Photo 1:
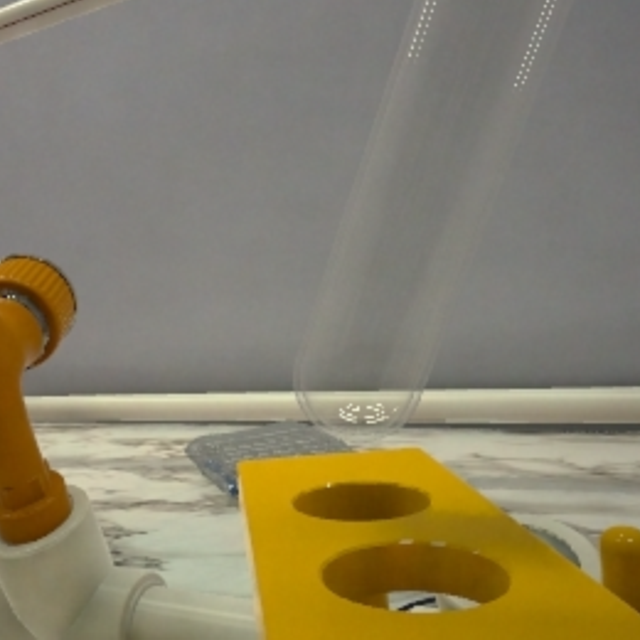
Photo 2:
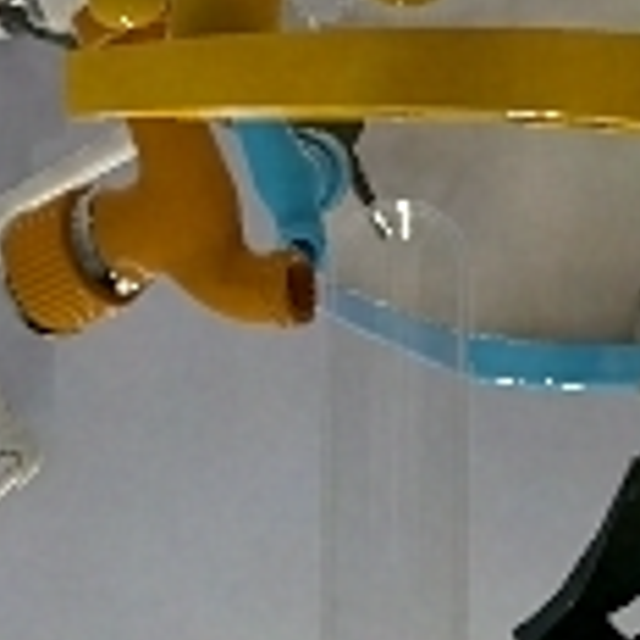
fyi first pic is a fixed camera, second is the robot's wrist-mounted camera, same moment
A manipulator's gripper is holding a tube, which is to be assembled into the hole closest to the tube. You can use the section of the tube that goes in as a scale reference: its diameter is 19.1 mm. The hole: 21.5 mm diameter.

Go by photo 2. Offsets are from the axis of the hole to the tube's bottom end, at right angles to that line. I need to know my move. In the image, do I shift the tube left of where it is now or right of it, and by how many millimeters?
Left of it, 6 mm
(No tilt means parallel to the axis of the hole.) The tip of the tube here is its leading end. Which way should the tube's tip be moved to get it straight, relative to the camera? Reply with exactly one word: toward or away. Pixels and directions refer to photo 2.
toward
